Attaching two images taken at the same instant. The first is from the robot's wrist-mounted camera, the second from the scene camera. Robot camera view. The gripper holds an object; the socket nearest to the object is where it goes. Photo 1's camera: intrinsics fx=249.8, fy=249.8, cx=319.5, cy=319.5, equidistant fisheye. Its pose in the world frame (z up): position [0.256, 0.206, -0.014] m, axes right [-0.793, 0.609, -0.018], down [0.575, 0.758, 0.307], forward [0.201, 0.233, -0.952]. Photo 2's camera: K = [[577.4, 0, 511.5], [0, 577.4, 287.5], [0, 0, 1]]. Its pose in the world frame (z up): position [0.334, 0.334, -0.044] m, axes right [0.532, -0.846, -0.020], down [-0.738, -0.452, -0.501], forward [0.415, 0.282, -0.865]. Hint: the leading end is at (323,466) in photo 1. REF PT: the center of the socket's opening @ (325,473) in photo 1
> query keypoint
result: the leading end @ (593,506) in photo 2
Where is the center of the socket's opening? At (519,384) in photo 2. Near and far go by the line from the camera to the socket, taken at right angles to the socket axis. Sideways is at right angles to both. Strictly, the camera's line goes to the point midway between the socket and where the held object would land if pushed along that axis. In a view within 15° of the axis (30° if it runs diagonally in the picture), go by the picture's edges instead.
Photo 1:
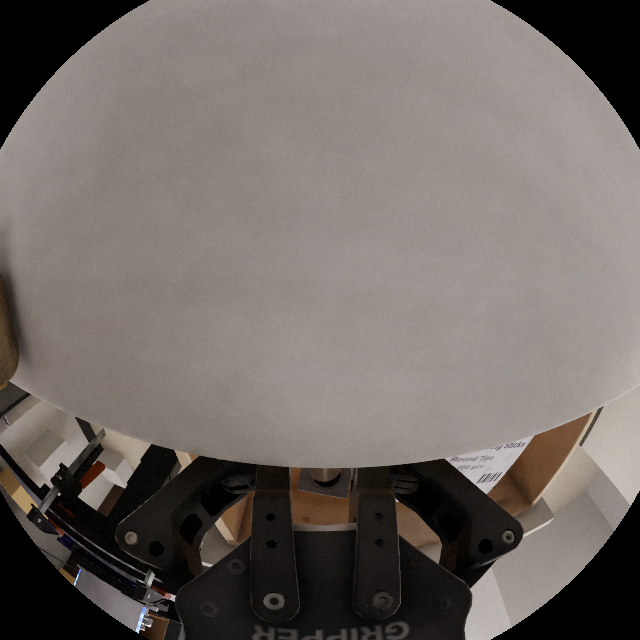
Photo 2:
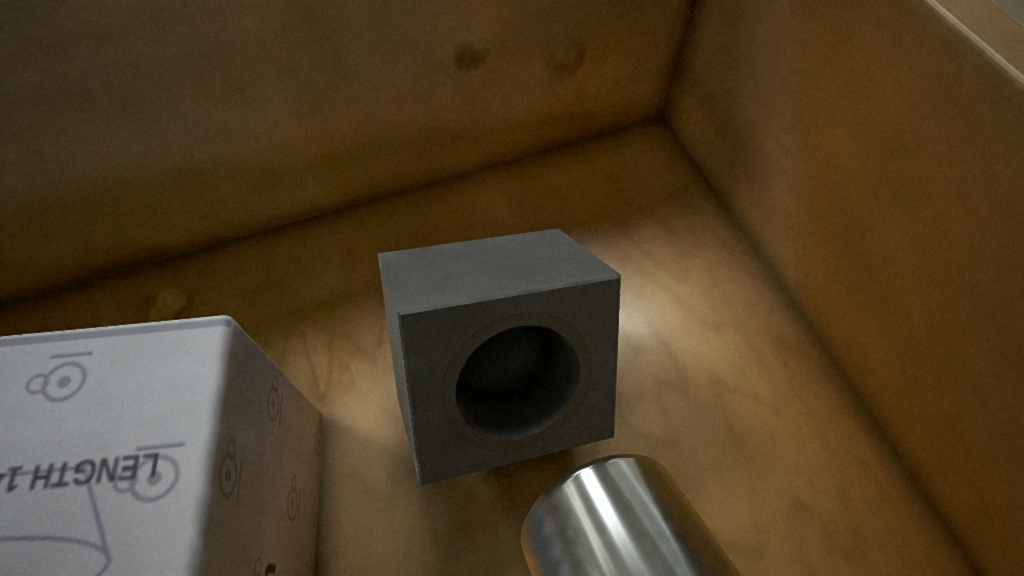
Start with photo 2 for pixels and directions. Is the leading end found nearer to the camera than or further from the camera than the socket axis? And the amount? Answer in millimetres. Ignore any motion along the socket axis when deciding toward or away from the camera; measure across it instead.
further, 4 mm

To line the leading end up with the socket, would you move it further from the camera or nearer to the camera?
nearer

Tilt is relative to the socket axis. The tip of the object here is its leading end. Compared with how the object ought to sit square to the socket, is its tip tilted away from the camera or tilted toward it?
Toward it

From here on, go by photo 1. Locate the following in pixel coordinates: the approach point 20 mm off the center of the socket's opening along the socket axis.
(325,472)

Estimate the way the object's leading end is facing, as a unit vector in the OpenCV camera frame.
[0.03, 0.74, 0.67]

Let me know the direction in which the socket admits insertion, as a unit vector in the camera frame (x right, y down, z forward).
[0.05, 0.61, 0.79]

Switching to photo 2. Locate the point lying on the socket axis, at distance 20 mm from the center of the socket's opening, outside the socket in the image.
(557,444)

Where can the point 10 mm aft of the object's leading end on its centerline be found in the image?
(624,563)

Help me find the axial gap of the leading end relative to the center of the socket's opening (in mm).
32 mm

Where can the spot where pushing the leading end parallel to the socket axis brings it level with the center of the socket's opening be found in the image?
(527,399)

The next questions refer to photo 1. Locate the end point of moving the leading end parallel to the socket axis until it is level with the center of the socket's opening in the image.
(325,468)
